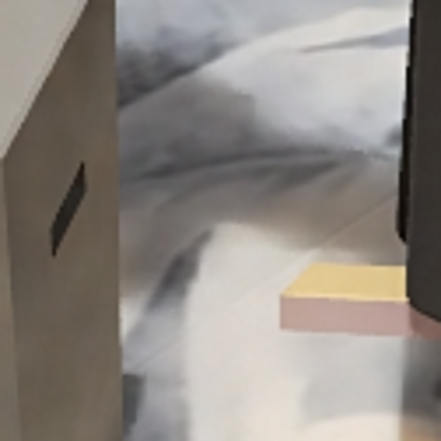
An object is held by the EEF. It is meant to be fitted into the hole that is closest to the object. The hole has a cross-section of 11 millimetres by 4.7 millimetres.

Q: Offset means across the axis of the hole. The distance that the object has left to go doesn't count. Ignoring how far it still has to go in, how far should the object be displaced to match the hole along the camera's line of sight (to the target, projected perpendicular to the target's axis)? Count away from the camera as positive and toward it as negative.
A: -4.8 mm
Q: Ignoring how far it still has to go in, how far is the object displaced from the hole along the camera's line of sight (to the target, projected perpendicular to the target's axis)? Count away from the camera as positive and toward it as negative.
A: +4.8 mm
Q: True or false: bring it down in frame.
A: False
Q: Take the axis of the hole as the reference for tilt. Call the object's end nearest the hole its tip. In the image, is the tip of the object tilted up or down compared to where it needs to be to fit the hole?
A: down
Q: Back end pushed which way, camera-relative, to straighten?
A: Away from the camera.
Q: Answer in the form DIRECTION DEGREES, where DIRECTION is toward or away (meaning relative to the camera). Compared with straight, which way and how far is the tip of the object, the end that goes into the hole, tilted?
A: away 4
